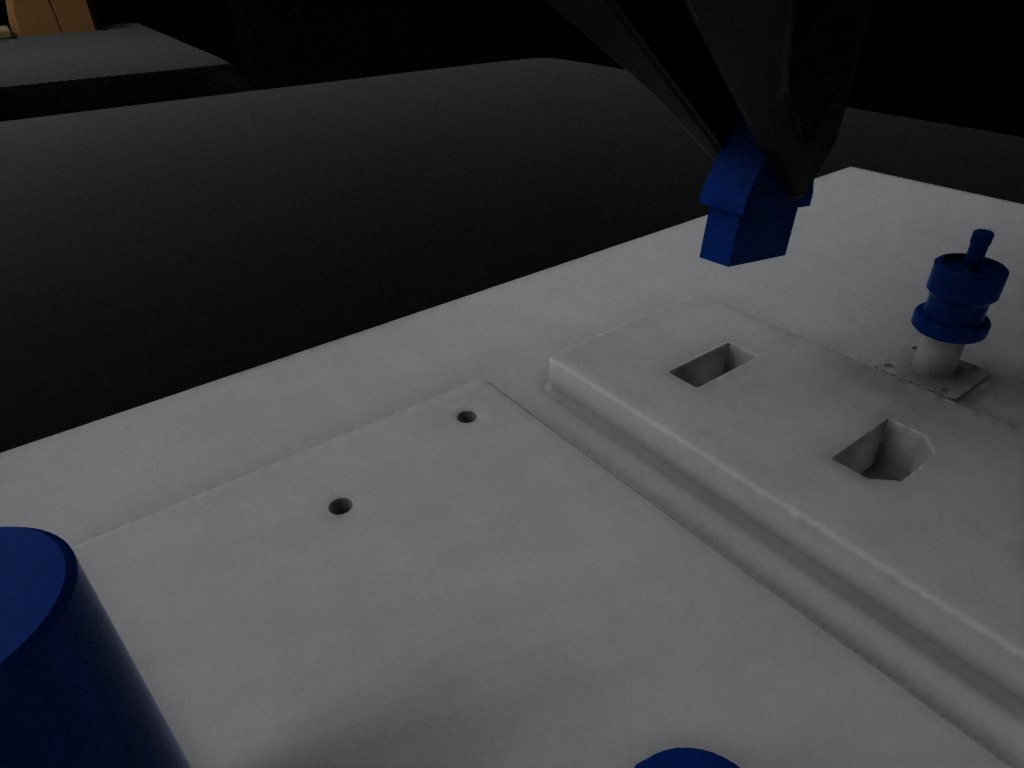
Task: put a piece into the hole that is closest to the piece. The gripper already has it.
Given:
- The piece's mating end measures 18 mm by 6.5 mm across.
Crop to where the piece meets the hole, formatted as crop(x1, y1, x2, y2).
crop(560, 120, 880, 440)
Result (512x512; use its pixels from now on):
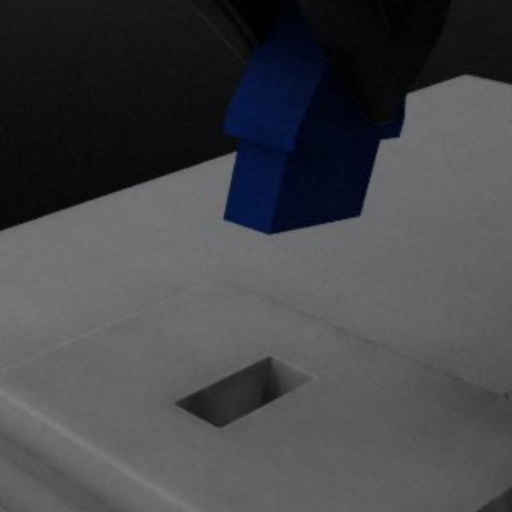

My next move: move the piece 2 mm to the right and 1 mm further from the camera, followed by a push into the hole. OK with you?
Not yet. That move goes the wrong way. Tilt the piece's tail end 3° to the left and 8° nearer to the camera, pivoting on its leading end. Shift the piece 2 mm to the left and 1 mm further from the camera. Then guide it straight in.

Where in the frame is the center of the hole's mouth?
(246, 389)

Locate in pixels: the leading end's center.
(293, 217)

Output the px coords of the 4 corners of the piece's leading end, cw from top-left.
(222, 219), (314, 202), (360, 216), (269, 235)

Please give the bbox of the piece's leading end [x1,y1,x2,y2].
[222, 202, 360, 235]

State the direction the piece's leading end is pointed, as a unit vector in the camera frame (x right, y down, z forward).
[-0.07, 0.89, 0.45]

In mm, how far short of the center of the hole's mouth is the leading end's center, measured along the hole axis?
25 mm

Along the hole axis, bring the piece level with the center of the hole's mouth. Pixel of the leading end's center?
(261, 395)
